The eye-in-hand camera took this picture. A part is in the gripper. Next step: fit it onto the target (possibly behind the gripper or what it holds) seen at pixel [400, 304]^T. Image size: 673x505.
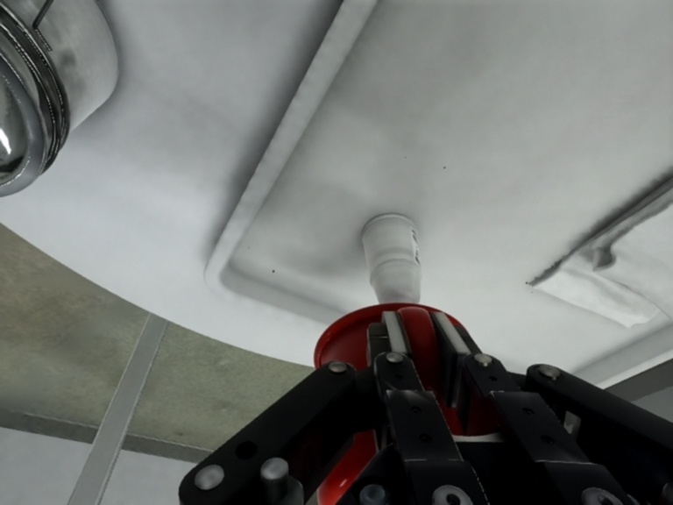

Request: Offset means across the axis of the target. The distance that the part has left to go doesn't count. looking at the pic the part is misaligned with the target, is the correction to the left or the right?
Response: to the right

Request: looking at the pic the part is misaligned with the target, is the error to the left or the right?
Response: to the left

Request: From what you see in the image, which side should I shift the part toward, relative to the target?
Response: The right

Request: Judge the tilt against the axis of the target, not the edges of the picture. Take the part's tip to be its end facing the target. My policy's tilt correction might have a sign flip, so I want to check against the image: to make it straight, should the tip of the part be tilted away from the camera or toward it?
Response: The tip should be tilted toward the camera.

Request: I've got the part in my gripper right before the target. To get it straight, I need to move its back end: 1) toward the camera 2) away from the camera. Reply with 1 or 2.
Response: 2

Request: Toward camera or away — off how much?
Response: 5.9 mm toward the camera.

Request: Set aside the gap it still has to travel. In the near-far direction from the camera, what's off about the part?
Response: It's too near the camera.

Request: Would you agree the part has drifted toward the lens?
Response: Yes
